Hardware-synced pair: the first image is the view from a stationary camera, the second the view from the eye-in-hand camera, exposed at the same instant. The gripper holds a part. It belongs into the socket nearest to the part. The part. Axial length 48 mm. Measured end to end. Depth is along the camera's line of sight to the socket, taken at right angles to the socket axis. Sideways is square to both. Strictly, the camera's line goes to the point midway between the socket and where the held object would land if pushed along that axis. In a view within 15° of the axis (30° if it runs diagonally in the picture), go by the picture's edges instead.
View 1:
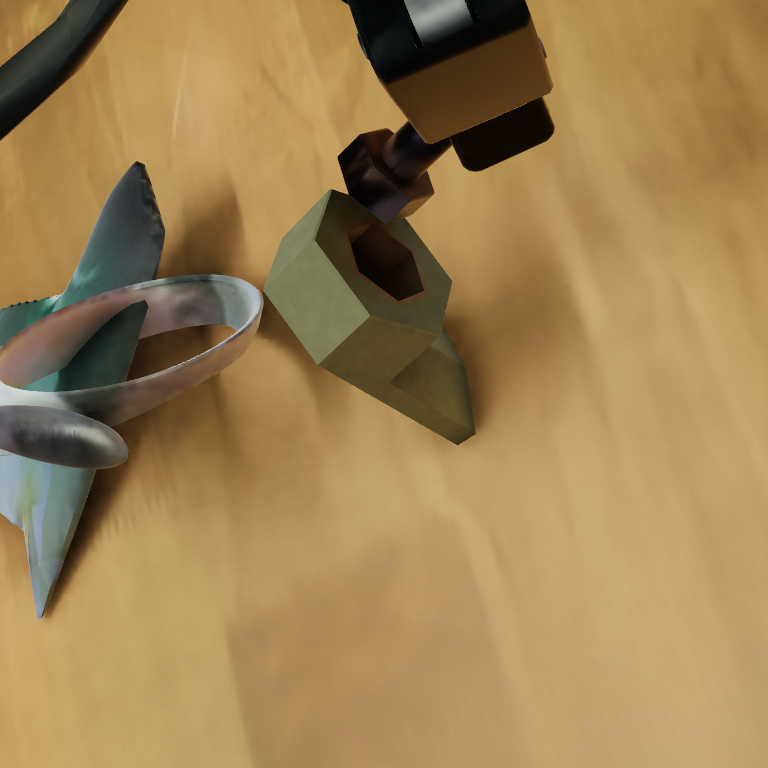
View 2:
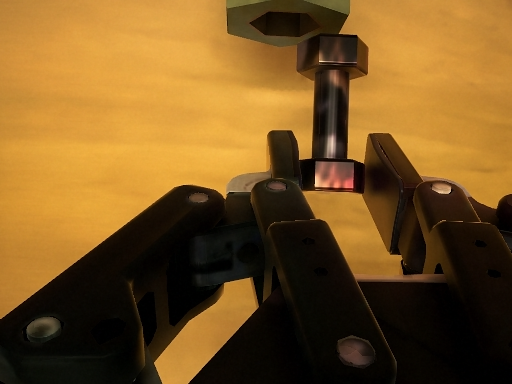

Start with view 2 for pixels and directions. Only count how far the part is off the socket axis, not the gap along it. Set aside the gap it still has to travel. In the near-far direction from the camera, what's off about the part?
It's too near the camera.
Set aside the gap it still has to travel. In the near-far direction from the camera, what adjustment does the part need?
Move it farther from the camera.
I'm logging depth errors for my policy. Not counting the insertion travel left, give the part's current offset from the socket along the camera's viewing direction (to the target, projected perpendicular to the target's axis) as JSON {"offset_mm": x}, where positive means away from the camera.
{"offset_mm": -3.3}
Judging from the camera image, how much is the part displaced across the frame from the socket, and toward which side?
15.7 mm toward the right
